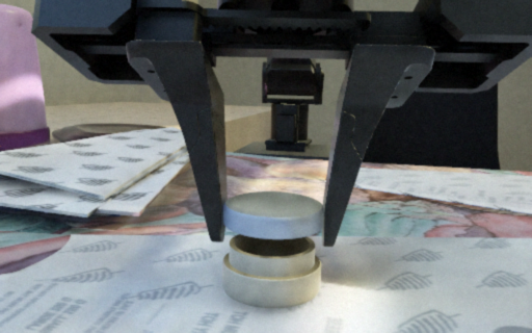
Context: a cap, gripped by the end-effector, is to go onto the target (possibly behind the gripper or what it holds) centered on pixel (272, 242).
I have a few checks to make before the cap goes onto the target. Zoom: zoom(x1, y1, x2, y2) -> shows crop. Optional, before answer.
zoom(190, 140, 360, 310)
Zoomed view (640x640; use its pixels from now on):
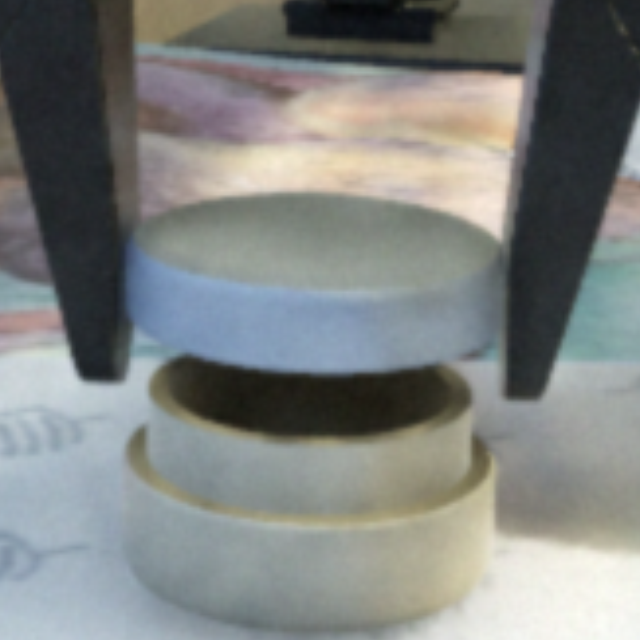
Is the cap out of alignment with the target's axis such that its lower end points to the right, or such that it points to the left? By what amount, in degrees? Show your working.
Lower end at [314, 312]
10 mm back along its center line: [316, 219]
If it were straight, that would be at [316, 219]
The difference has a component of 0.3 px to the right
At about 9.64 px/mm, that's 0.3 / 9.64 = 0.0 mm
Its upper end leans asin(0.0 / 10) = 0° that way
Answer: 0 degrees
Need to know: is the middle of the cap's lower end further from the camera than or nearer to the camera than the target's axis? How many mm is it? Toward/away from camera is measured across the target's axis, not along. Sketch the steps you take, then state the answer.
Lower end at [314, 312], target at [310, 386]
Gap along the axis ≈ 7.1 mm
Pushed straight on, it lands at [312, 377]
Its miss has a component of 9.0 px further from the camera
Scale that way ≈ 3.14 px/mm
Offset = 9.0 / 3.14 = 2.9 mm
Answer: 2.9 mm further
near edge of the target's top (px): [308, 446]
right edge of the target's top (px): [473, 391]
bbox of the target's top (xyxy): [147, 337, 472, 446]
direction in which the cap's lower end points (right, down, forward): [-0.03, 0.98, 0.18]
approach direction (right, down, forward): [-0.02, 0.99, 0.17]
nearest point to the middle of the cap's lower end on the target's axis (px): [312, 320]
